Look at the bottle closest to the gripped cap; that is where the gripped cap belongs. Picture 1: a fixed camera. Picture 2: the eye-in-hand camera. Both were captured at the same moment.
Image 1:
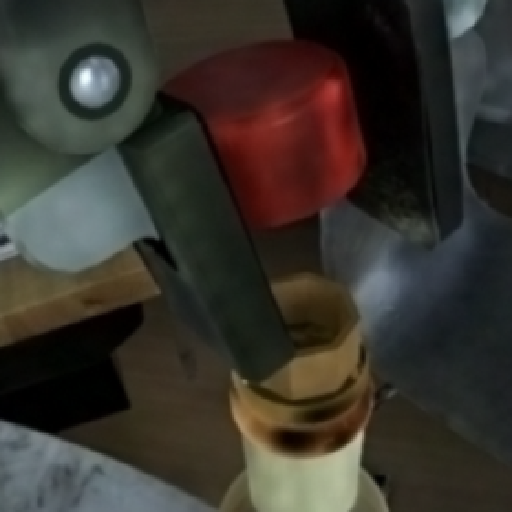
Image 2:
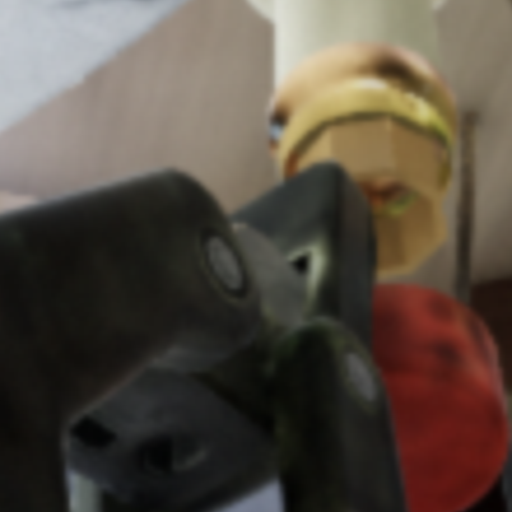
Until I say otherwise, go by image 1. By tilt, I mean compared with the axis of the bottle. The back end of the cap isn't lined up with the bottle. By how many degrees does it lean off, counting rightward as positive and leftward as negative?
-9°
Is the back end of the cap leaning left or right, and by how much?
Left, 9°
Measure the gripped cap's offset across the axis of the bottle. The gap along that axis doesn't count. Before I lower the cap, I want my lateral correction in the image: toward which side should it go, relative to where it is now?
The right.
